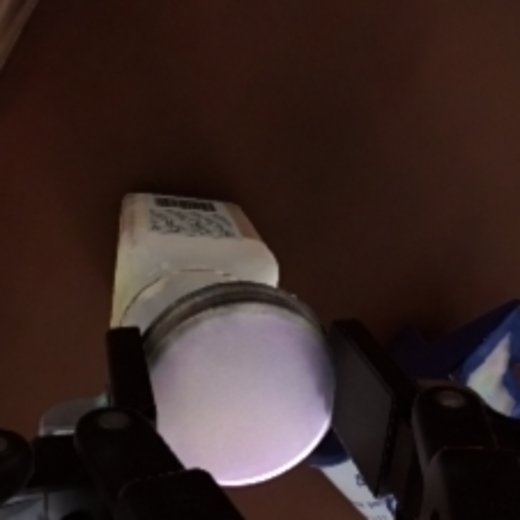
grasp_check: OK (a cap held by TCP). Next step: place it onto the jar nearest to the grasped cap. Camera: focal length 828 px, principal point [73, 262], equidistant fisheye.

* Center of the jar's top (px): [199, 360]
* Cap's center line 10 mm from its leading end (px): [240, 399]
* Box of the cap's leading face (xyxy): [127, 280, 331, 464]
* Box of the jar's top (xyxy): [116, 279, 281, 434]
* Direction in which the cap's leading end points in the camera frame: [-0.01, -0.33, 0.94]
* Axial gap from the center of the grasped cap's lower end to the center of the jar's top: 16.6 mm
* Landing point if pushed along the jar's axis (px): [223, 350]
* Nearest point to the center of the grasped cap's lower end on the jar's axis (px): [205, 387]

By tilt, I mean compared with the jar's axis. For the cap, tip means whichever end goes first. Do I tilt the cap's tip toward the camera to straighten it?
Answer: No.

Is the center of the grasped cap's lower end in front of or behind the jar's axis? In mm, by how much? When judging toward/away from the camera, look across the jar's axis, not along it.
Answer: 0.7 mm in front

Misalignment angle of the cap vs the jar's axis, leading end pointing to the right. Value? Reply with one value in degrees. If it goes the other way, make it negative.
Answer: -2.4
